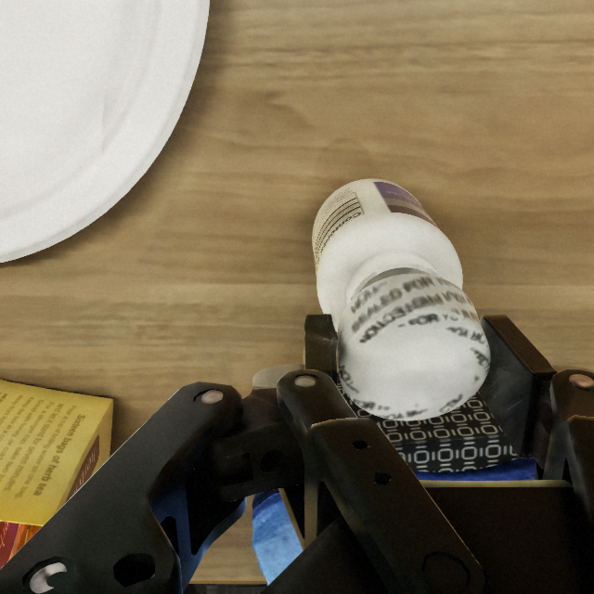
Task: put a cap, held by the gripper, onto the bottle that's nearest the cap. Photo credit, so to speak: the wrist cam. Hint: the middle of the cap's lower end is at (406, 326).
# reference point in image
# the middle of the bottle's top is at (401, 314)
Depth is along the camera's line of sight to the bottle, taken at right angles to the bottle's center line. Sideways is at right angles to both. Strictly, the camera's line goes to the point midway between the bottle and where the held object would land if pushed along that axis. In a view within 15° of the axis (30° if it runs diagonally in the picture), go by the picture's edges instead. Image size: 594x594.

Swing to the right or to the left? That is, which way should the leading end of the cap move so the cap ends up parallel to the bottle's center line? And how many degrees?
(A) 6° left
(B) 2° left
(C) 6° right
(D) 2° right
A

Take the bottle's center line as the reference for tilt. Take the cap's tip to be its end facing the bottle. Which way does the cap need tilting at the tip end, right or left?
Left

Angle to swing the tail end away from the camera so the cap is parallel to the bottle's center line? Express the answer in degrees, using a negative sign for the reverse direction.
-15

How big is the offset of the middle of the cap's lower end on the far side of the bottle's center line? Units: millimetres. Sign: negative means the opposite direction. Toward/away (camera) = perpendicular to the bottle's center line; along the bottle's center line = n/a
0.3
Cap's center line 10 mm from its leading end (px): (412, 352)
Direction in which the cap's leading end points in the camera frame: [-0.01, -0.62, 0.79]
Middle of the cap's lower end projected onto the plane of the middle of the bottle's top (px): (401, 315)
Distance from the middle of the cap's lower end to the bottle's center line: 0.3 mm
